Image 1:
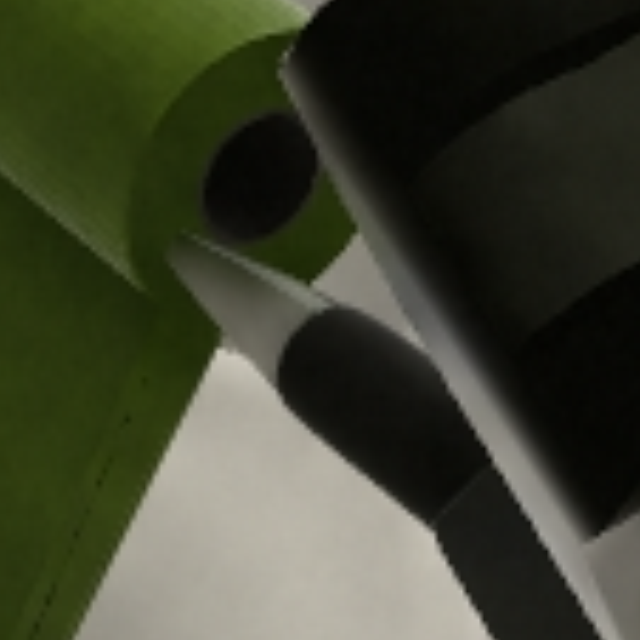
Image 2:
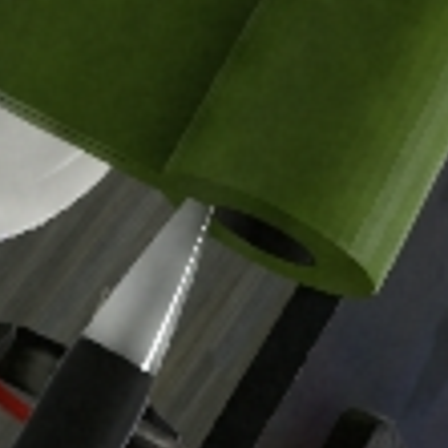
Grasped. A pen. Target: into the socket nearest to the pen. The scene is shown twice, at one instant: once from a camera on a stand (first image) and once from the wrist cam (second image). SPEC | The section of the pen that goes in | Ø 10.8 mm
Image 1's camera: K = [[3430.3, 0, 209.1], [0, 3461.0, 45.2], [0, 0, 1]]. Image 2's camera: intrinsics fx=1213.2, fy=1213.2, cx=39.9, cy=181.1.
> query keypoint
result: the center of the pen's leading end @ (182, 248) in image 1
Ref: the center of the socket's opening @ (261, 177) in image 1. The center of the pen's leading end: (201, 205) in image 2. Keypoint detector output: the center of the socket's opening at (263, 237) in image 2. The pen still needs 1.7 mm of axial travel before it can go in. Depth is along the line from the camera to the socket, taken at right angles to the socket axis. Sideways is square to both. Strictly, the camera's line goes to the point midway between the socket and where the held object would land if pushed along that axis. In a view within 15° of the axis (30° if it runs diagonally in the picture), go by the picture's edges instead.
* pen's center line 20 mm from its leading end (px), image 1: (329, 362)
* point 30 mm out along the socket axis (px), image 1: (474, 339)
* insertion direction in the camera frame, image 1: [-0.55, -0.40, 0.73]
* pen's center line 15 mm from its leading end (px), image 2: (135, 324)
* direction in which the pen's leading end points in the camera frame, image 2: [0.50, -0.86, 0.13]
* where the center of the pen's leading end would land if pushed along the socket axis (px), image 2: (208, 192)
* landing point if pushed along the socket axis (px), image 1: (171, 239)
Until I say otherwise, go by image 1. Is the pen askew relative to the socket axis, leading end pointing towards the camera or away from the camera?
towards
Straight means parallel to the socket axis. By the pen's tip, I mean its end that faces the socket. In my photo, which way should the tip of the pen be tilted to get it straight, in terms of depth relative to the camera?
Away from the camera
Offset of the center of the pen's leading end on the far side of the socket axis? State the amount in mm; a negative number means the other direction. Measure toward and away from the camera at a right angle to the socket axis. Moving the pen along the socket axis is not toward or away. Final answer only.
-4
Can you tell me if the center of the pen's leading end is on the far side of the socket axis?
no
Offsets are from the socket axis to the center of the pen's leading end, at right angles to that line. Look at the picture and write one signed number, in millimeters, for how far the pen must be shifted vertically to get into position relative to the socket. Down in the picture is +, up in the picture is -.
-9 mm
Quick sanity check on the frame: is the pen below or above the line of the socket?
Below
